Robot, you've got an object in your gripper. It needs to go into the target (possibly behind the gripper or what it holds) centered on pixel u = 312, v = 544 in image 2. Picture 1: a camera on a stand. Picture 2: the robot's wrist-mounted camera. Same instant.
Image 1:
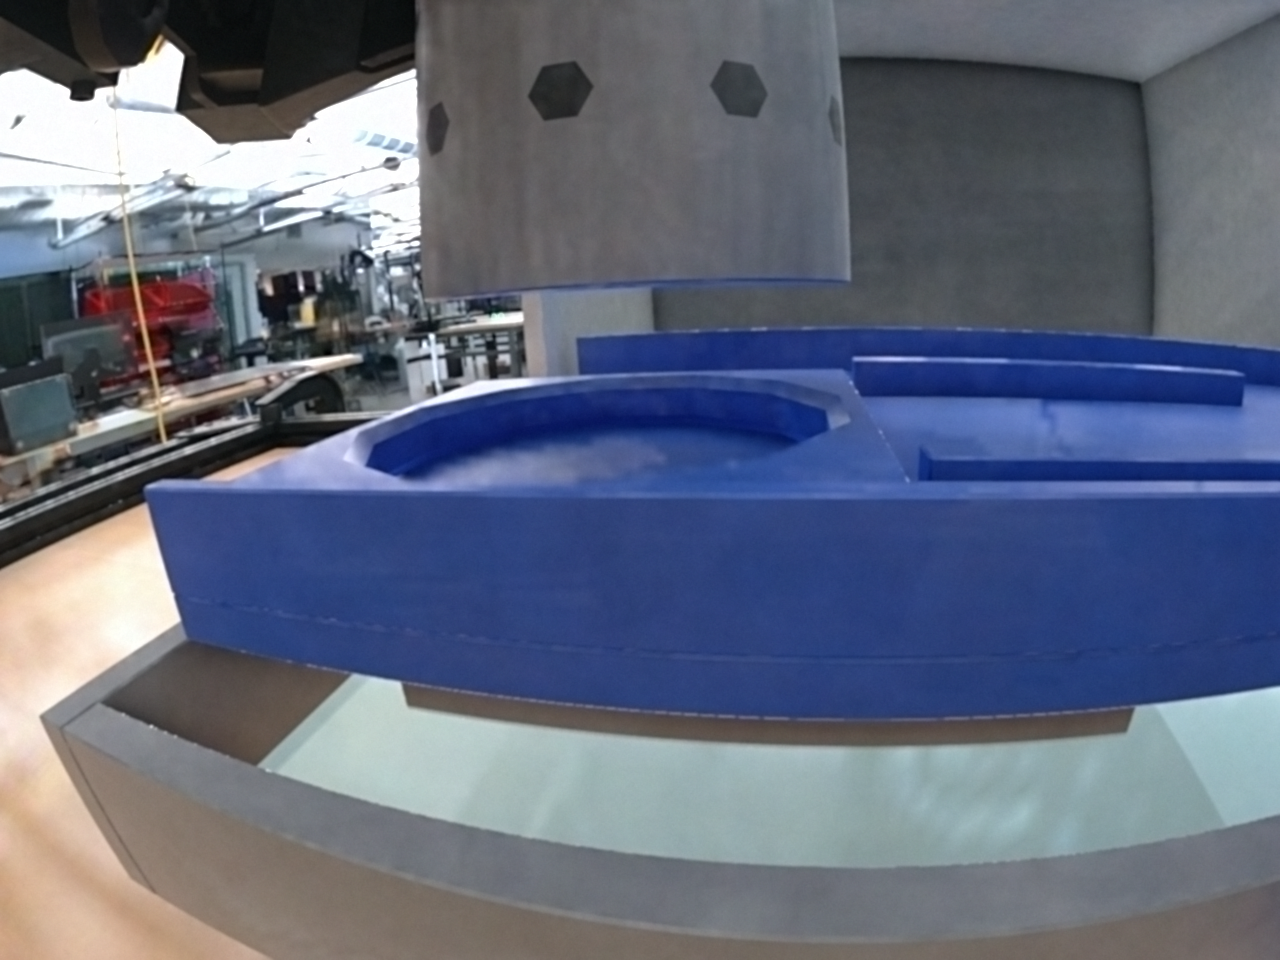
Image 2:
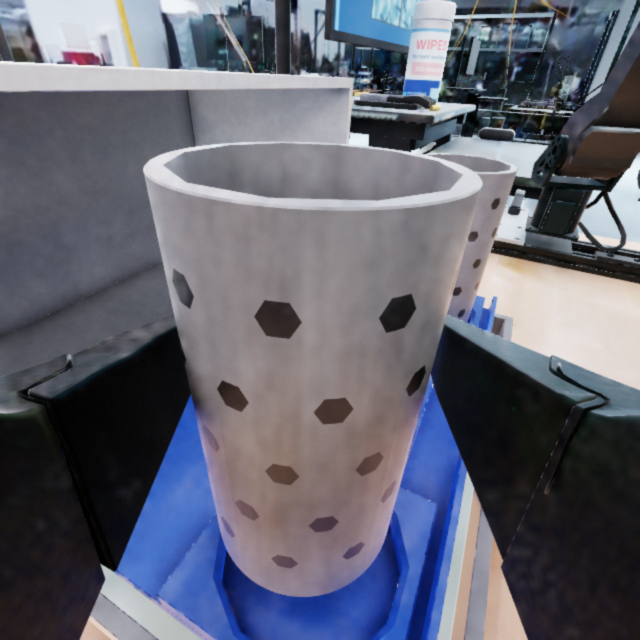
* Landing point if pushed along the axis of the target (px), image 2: x=304, y=521
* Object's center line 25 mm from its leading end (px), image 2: x=306, y=451
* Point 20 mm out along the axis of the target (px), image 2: x=313, y=514
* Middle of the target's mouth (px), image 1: x=595, y=410
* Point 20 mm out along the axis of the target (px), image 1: x=584, y=262
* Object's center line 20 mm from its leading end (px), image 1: x=630, y=146
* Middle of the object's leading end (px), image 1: x=637, y=286
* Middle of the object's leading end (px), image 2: x=305, y=497
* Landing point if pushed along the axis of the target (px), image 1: x=644, y=401

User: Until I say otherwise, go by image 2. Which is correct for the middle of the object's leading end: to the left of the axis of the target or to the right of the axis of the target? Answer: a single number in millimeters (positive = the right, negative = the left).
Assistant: -3.1

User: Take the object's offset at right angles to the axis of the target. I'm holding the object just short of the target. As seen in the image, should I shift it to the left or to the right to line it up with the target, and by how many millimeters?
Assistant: To the right, 3.1 mm

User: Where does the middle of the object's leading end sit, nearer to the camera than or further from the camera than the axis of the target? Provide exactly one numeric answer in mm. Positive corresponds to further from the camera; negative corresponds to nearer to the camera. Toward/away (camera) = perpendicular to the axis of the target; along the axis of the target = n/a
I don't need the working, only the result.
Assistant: 7.6

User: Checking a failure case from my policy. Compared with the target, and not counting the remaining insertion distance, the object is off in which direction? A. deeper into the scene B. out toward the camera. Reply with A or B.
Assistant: A

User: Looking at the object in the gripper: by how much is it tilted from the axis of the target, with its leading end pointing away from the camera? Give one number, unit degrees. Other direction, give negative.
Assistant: -1.2
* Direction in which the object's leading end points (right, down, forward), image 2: [-0.04, 0.84, 0.54]
